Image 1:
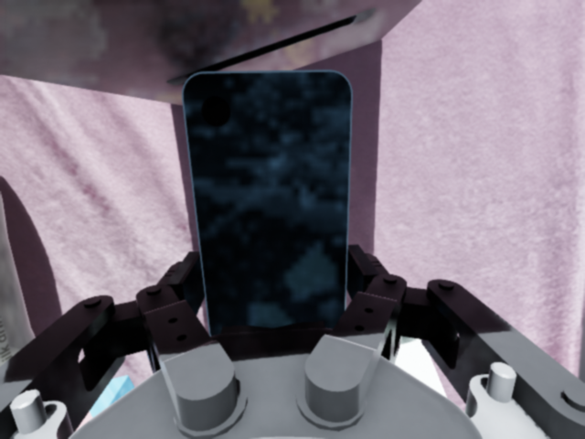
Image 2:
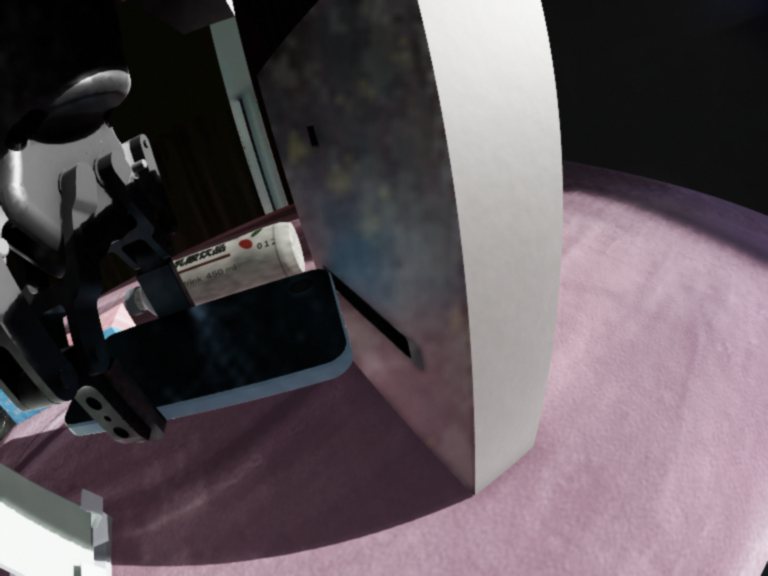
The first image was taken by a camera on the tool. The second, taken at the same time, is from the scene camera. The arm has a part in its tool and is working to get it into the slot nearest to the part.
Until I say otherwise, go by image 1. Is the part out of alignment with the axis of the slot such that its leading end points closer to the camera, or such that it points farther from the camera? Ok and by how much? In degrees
2 deg farther
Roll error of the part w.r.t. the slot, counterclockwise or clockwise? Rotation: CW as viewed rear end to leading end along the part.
Clockwise
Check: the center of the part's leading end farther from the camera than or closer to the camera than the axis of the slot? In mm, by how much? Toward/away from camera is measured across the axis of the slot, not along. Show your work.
Image 1: leading end at (266, 71), slot at (268, 49)
Image 2: leading end at (340, 308), slot at (361, 307)
Let g be the gap along the axis, d the offset away from image 1's camera, and s the offset to the right in image 1
s ≈ -3.4 mm
In image 1 it looks 7.6 mm out along the axis: 0.98 g + 0.22 d = 7.6
In image 2 it looks -3.6 mm across the axis (down is positive): 0.82 d + 0.57 s = -3.6
Solving: g = 8.2 mm, d = -2.0 mm
So: 2.0 mm closer
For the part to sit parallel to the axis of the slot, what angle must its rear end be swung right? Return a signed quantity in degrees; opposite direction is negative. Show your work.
Leading end at (266, 71)
50 mm back along its center line: (272, 189)
If it were straight, that would be at (301, 184)
The difference has a component of 29.0 px left
At about 2.14 px/mm, that's 29.0 / 2.14 = 13.6 mm
Its rear end leans asin(13.6 / 50) = 16° that way, so its leading end points right
So: +16
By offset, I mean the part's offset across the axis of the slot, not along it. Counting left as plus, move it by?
-3.4 mm
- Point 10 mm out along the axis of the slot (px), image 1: (276, 74)
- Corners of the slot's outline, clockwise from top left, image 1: (182, 75), (357, 14), (352, 22), (190, 79)
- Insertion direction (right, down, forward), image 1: [-0.30, -0.91, -0.29]
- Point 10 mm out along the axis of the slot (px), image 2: (341, 317)
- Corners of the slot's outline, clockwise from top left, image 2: (327, 269), (406, 338), (411, 359), (333, 286)
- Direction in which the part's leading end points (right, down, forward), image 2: [0.95, -0.28, 0.13]
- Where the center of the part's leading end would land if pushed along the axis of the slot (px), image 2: (357, 300)
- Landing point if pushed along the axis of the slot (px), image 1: (260, 50)
